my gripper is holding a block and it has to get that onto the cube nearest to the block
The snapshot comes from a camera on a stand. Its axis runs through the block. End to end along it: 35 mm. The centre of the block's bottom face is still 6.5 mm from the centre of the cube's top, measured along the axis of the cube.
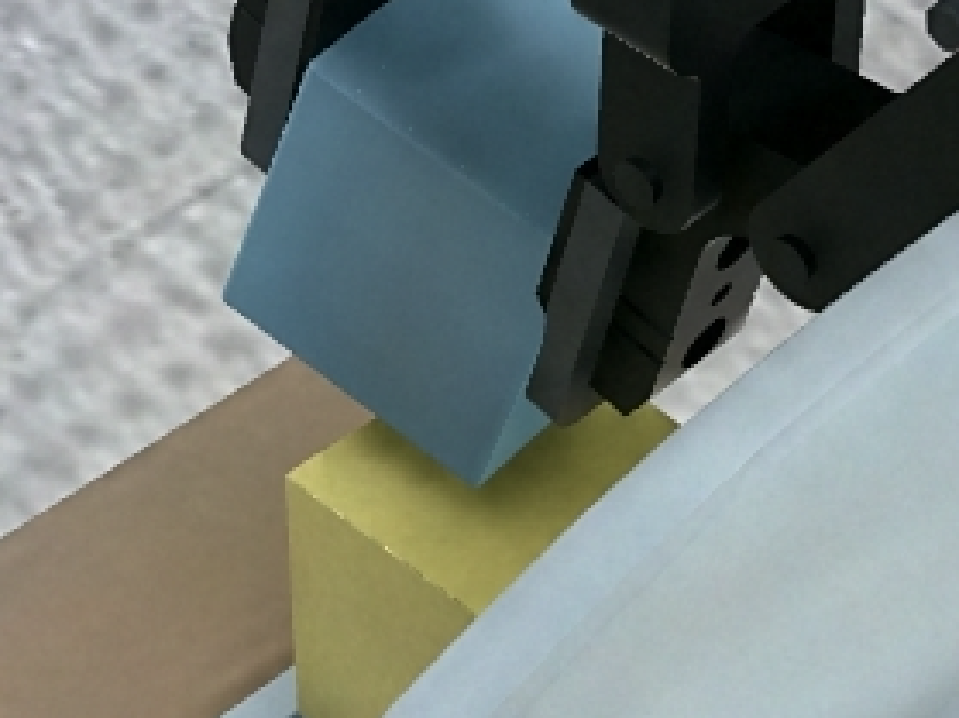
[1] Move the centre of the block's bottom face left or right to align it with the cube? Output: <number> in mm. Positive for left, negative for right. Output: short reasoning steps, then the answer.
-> Bottom at (438, 315), cube at (527, 479)
Gap along the axis ≈ 6.5 mm
Pushed straight on, it lands at (438, 362)
Its miss has a component of 89.8 px left
Scale that way ≈ 9.71 px/mm
Offset = 89.8 / 9.71 = 9.2 mm
Final answer: -9.2
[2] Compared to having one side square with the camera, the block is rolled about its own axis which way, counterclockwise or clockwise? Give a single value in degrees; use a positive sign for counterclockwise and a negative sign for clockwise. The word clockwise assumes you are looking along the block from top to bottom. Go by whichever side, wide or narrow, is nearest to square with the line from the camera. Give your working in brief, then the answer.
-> Across its bottom, its midline runs from (312, 222) to (566, 410)
Square to the camera, that would run from (289, 252) to (588, 378)
So it's rolled about 19° clockwise
Final answer: -19
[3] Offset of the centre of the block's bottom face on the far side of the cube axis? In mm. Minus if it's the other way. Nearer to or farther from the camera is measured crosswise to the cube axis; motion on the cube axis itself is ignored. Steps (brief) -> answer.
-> Bottom at (438, 315), cube at (527, 479)
Gap along the axis ≈ 6.5 mm
Pushed straight on, it lands at (438, 362)
Its miss has a component of 116.1 px away from the camera
Scale that way ≈ 6.64 px/mm
Offset = 116.1 / 6.64 = 17.5 mm
Final answer: 17.5
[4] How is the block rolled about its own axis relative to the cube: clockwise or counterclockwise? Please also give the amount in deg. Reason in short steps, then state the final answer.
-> Across its bottom, its midline runs from (312, 222) to (566, 410)
Matched to the cube, that would run from (334, 208) to (545, 424)
So it's rolled about 12° counterclockwise
Final answer: Counterclockwise, 12°
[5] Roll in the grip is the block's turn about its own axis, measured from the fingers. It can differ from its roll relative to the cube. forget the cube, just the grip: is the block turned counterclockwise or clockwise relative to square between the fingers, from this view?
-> counterclockwise
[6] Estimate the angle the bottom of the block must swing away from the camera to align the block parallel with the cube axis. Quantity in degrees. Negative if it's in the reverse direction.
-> -4
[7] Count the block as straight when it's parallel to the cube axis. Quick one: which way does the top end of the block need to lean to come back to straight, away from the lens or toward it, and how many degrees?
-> Away from the lens, 4°
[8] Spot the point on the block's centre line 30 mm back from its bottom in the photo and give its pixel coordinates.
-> (522, 117)
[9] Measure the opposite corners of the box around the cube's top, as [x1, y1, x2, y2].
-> [282, 314, 771, 653]
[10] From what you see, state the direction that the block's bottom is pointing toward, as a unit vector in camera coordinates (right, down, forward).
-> [-0.31, 0.62, 0.72]
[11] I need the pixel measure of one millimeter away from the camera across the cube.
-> 6.8
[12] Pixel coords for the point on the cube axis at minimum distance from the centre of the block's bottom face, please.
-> (528, 432)
